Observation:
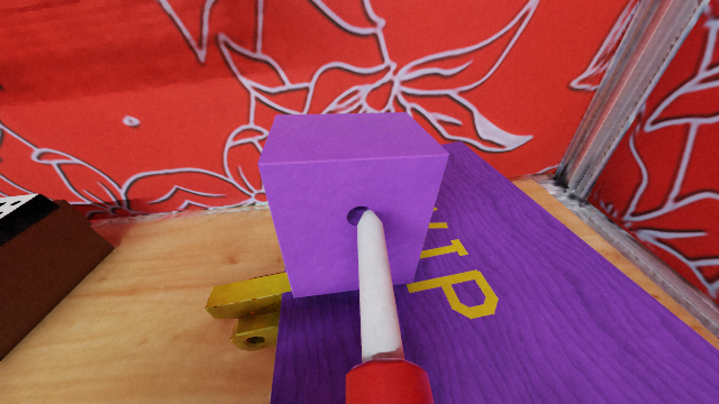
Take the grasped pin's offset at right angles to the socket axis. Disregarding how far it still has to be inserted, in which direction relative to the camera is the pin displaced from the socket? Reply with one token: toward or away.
toward
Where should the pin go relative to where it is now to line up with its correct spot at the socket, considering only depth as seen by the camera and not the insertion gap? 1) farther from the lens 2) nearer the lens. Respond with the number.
1
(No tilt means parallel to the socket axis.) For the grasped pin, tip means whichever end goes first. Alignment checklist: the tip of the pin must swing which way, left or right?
left
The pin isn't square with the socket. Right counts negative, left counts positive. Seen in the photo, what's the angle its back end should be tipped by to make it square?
-7°
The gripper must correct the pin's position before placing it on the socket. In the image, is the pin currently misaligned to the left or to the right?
To the right
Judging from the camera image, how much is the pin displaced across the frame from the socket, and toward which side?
3.1 mm toward the right
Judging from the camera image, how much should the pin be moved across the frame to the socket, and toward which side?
3.1 mm toward the left
